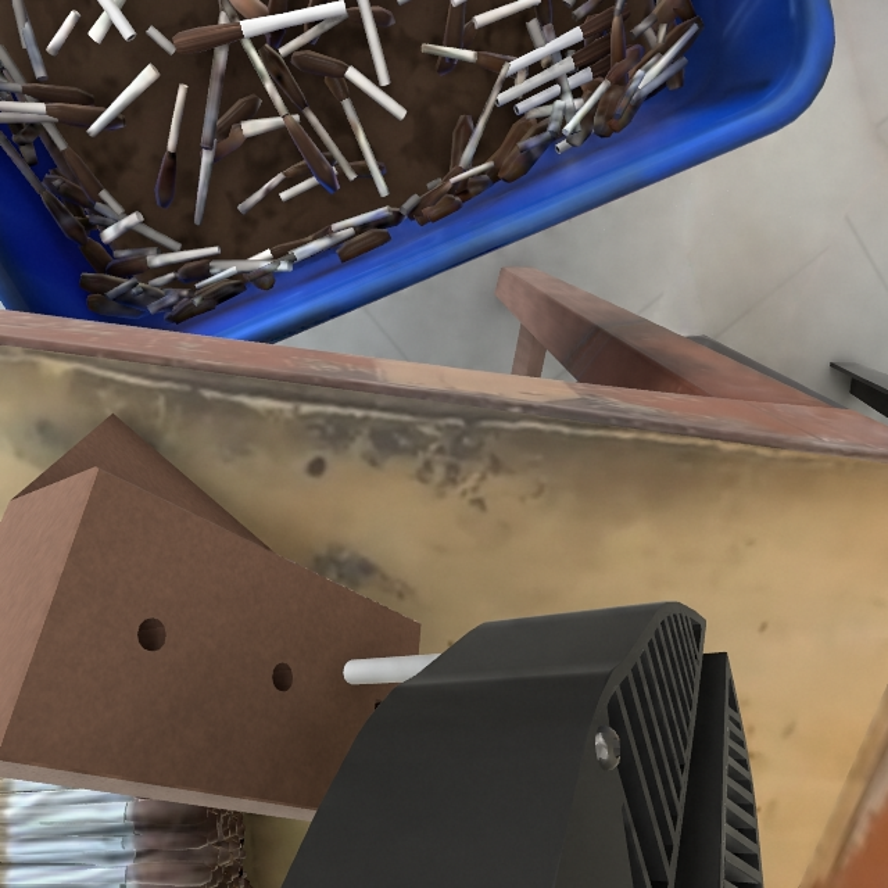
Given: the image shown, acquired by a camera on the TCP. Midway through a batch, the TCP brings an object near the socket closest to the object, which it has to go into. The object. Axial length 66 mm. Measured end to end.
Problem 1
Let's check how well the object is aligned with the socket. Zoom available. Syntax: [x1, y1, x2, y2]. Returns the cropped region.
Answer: [180, 540, 440, 800]
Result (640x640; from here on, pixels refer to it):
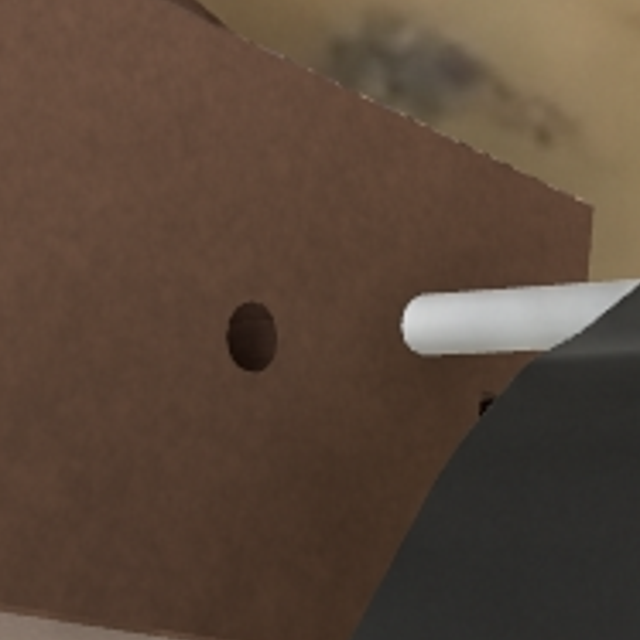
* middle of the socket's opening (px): (252, 337)
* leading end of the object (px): (420, 325)
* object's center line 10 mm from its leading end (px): (514, 319)
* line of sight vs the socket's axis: 44°
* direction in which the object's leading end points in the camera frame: [-0.80, 0.22, 0.56]
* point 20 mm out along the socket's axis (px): (422, 318)
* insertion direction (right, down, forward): [-0.82, 0.25, 0.52]

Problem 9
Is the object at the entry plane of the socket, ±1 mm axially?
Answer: no
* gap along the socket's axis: 22 mm
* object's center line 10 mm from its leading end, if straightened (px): (517, 314)
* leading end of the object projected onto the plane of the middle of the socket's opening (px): (228, 346)

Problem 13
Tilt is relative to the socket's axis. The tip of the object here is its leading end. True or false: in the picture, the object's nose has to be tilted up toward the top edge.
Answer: False

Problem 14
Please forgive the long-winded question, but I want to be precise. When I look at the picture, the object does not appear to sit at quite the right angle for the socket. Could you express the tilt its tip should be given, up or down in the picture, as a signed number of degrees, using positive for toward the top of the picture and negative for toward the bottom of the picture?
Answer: -2°

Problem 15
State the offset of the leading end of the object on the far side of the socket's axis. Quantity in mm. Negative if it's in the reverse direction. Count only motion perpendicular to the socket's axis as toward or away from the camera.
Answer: -3

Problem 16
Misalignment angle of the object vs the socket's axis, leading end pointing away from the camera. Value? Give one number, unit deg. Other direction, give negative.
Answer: +2
